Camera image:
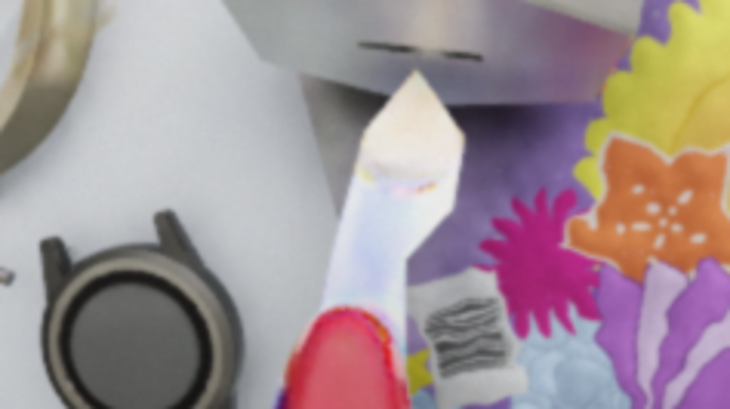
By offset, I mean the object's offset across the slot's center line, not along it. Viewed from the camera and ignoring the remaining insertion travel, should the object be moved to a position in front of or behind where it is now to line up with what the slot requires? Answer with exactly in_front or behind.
in_front
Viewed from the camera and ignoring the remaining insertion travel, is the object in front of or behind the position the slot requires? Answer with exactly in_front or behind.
behind
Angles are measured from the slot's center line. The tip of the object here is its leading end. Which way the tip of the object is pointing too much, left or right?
It points too much to the left.
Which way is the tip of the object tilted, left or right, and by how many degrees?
Left, 4 degrees
